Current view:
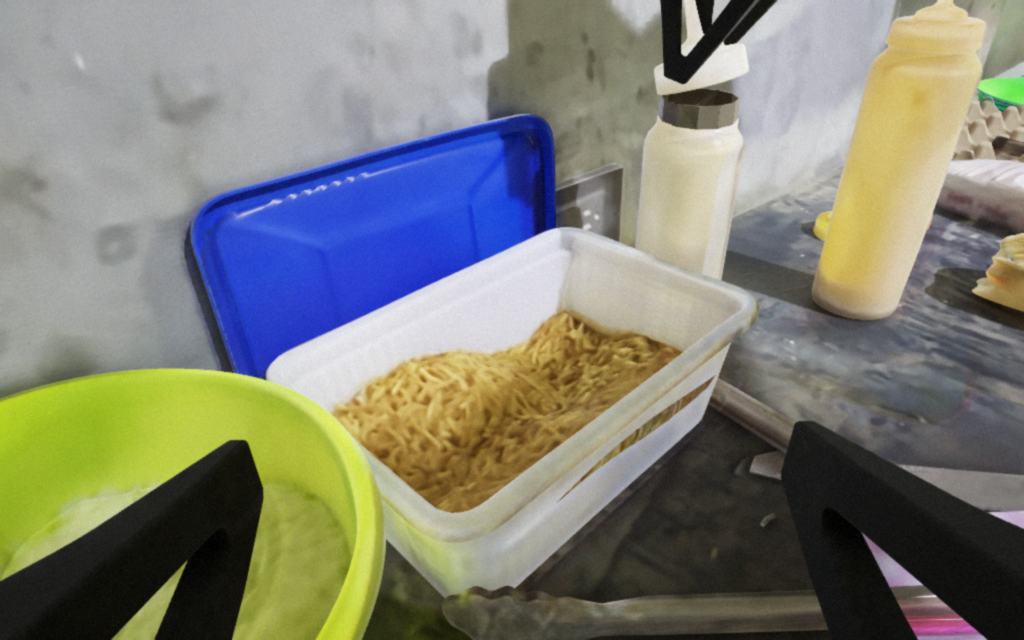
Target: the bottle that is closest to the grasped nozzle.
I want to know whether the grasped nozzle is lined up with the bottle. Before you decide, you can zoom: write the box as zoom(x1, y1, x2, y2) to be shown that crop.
zoom(620, 0, 770, 150)
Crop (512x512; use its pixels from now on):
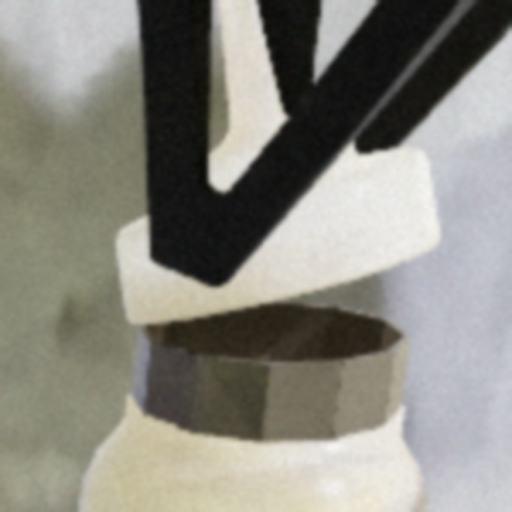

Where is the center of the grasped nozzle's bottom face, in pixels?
x=281, y=284

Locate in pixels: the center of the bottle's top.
x=272, y=330

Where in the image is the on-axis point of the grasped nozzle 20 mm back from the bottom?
x=263, y=173

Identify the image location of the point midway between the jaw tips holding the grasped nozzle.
x=235, y=248

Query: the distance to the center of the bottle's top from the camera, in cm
45.2 cm

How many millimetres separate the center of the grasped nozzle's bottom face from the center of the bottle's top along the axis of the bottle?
8.3 mm

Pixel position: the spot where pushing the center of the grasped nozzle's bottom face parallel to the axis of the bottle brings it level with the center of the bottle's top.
x=275, y=330

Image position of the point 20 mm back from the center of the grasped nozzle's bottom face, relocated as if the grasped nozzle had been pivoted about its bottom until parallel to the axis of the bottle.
x=295, y=170

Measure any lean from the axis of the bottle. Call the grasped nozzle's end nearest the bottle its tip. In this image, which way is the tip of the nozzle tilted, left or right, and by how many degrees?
Right, 16 degrees

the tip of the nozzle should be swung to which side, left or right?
left

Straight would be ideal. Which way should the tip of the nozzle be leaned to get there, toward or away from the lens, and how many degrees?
Away from the lens, 6°

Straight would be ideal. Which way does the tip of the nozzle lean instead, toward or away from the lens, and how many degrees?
Toward the lens, 6°

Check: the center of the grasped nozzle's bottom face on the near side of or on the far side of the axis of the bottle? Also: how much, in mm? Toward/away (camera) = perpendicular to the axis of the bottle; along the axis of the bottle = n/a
Hard to tell from this view: somewhere between 8.0 mm to the near side and 4.0 mm to the far side. I'd look again from closer, or from another side.

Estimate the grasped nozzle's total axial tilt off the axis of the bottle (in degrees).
17
